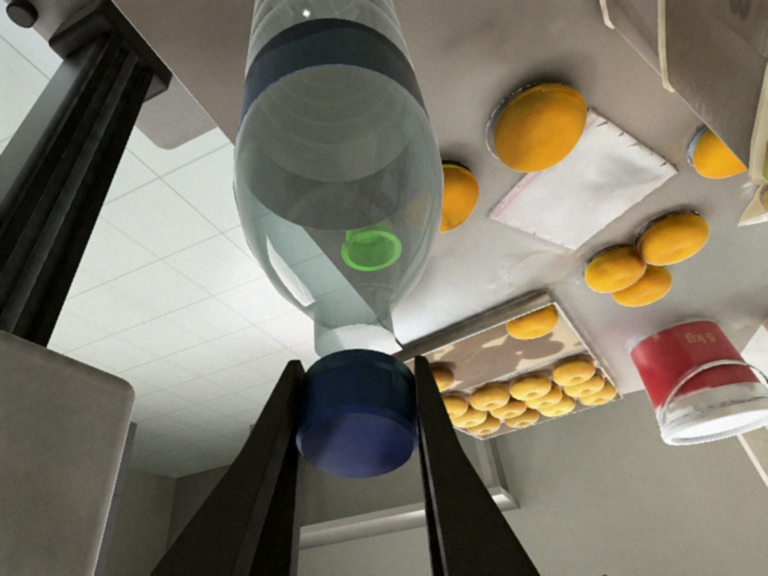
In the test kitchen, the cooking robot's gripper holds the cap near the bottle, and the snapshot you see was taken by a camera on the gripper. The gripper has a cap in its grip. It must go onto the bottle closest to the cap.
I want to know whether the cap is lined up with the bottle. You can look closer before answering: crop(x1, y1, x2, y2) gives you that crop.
crop(240, 250, 480, 490)
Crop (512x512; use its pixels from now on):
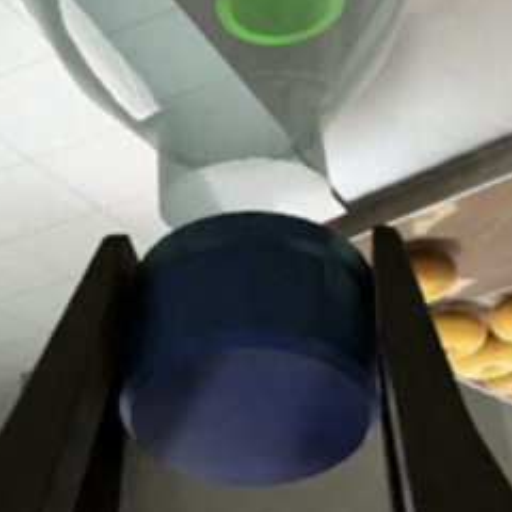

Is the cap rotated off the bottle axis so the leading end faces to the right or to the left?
Right

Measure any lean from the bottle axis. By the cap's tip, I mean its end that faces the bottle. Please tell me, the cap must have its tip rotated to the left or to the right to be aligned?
To the left.

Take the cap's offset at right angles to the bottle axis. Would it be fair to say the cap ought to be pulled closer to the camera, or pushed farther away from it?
pulled

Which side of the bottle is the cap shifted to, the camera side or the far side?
The far side, 3.5 mm.

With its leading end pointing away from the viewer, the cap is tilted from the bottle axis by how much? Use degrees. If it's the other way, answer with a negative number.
17

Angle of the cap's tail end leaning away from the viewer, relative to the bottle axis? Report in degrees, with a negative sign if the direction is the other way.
-17

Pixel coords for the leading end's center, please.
[254, 298]

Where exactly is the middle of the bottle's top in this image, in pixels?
[245, 204]

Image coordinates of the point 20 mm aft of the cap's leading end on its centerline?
[250, 422]

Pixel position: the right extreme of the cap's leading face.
[377, 294]

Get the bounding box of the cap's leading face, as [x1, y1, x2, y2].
[131, 211, 376, 372]

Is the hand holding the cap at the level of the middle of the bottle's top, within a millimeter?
No

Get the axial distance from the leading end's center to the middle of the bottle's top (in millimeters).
13.5 mm

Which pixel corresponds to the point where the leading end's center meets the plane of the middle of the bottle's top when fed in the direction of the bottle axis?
[247, 215]

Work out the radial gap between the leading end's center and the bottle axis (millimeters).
3.5 mm
